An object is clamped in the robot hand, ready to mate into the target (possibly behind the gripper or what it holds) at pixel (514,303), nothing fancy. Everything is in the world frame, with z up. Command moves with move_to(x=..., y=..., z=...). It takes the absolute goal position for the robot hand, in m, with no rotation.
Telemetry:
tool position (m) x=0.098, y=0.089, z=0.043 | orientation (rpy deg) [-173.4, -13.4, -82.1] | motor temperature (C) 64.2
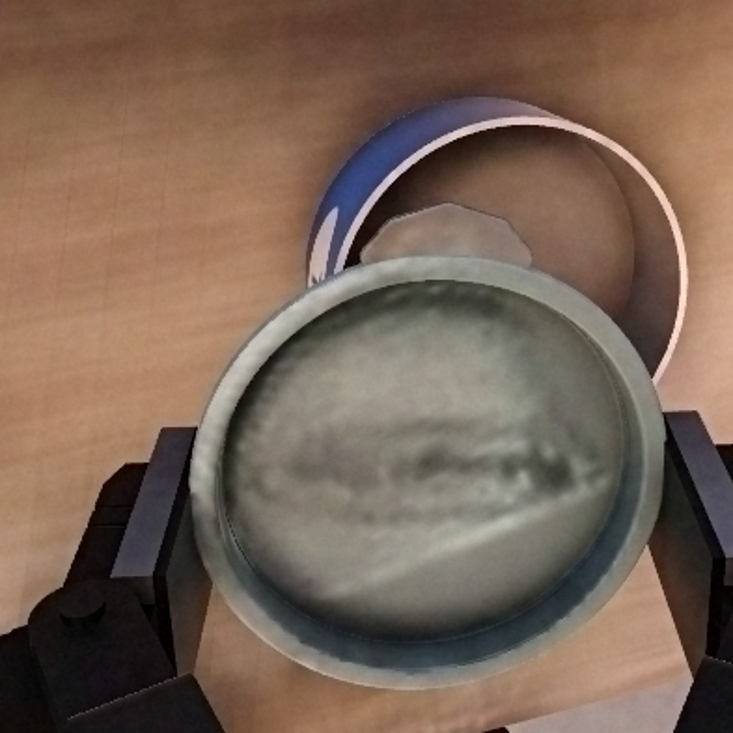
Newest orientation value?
[-173.4, -13.4, -82.1]

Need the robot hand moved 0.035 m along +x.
move_to(x=0.133, y=0.089, z=0.043)

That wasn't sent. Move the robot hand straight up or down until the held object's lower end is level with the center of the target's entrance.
move_to(x=0.098, y=0.089, z=0.018)
